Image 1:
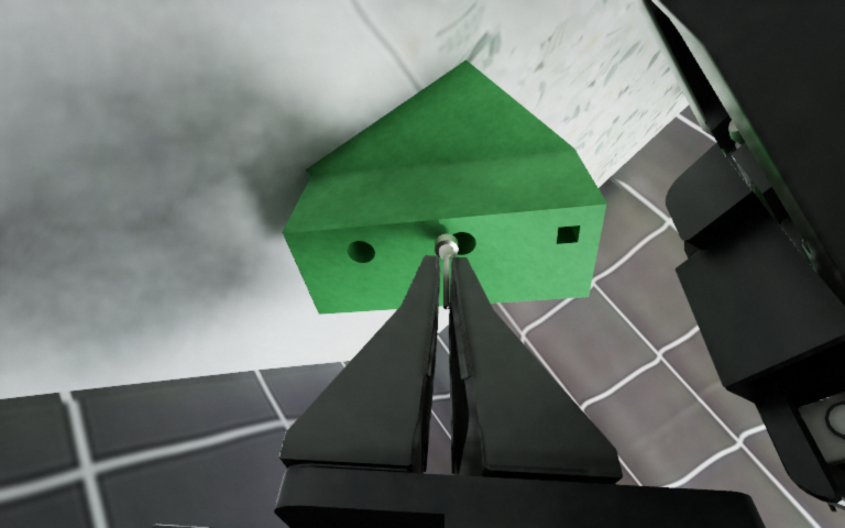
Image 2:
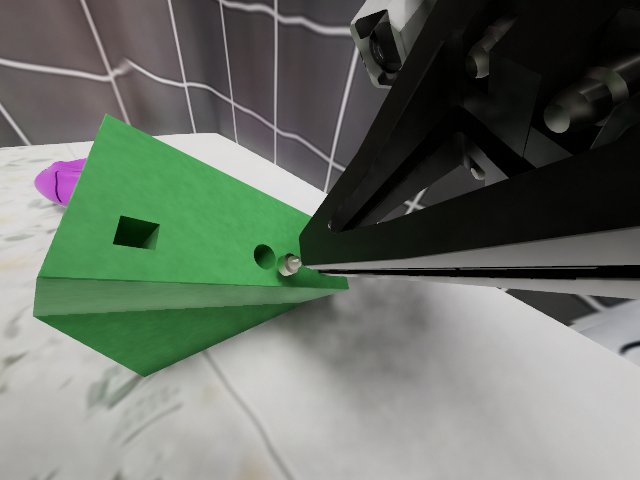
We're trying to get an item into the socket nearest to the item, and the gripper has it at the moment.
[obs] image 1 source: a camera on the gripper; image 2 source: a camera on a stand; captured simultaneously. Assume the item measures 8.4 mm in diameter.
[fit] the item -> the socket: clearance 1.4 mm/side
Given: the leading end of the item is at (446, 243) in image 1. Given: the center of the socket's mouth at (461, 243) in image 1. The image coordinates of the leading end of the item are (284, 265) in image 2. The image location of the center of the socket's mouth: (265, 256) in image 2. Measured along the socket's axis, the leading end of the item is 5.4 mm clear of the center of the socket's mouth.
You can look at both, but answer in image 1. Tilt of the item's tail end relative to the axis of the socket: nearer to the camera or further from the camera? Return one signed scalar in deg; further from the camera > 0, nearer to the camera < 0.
-3
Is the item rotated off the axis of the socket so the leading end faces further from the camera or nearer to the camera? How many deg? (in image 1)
further, 3°
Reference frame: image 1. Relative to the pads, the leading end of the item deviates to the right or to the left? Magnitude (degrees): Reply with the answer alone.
0°
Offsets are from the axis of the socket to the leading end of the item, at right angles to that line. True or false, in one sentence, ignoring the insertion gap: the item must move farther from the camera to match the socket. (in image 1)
True, it must move farther from the camera.
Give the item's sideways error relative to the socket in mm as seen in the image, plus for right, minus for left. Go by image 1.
-6 mm
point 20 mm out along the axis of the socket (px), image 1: (463, 279)
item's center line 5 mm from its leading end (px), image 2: (293, 262)
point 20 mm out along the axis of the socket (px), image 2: (300, 239)
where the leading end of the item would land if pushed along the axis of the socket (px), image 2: (276, 269)
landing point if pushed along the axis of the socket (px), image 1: (446, 234)
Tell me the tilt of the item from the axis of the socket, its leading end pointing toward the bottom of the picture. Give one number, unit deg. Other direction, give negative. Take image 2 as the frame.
-3
